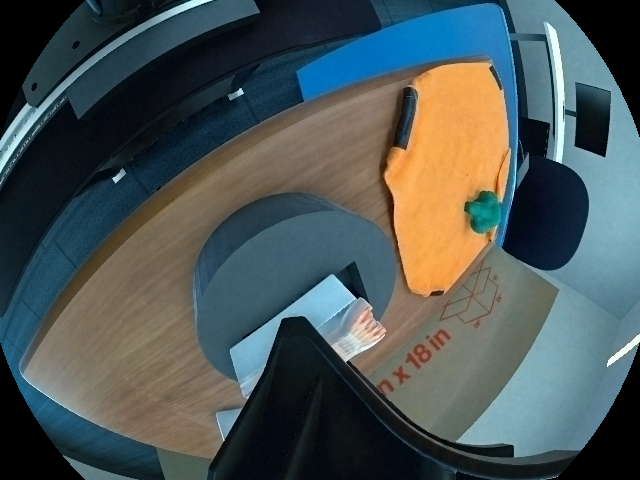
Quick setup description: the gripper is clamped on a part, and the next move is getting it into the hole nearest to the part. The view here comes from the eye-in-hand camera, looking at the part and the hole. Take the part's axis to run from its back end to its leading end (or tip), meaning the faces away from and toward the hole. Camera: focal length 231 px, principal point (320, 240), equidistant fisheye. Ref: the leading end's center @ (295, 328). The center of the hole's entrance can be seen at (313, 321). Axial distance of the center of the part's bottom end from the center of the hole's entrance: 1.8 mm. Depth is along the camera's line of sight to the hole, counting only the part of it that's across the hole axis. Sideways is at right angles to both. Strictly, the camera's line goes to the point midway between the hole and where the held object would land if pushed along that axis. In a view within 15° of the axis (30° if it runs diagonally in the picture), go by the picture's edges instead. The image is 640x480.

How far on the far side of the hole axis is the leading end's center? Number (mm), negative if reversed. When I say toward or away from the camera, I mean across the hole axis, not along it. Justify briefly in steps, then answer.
Leading end at (295, 328), hole at (313, 321)
Gap along the axis ≈ 1.8 mm
Pushed straight in, it lands at (294, 326)
Its miss has a component of 5.5 px closer to the camera
Scale that way ≈ 1.11 px/mm
Offset = 5.5 / 1.11 = 5.0 mm
So: -5.0
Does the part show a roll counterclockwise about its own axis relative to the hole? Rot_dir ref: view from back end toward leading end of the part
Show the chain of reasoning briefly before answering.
Across its leading end, its midline runs from (249, 361) to (344, 291)
Matched to the hole, that would run from (246, 359) to (345, 295)
So it's rolled about 5° counterclockwise
So: Yes
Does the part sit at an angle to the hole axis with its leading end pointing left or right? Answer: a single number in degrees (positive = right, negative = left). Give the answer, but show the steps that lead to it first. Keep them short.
Leading end at (295, 328)
10 mm back along its center line: (303, 341)
If it were straight, that would be at (303, 341)
The difference has a component of 0.5 px left
At about 1.9 px/mm, that's 0.5 / 1.9 = 0.3 mm
Its back end leans asin(0.3 / 10) = 2° that way, so its leading end points right
So: 2
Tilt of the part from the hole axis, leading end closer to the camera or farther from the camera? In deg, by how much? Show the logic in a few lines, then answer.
Leading end at (295, 328)
10 mm back along its center line: (303, 341)
If it were straight, that would be at (303, 341)
The difference has a component of 0.2 px farther from the camera
At about 1.11 px/mm, that's 0.2 / 1.11 = 0.2 mm
Its back end leans asin(0.2 / 10) = 1° that way, so its leading end points closer to the camera
So: 1° closer
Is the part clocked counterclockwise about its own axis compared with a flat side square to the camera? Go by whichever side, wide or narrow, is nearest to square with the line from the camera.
Yes
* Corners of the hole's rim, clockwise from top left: (241, 338), (355, 260), (369, 304), (278, 368)
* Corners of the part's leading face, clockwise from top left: (228, 348), (331, 272), (353, 307), (267, 370)
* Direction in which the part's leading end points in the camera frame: [-0.46, -0.41, 0.79]
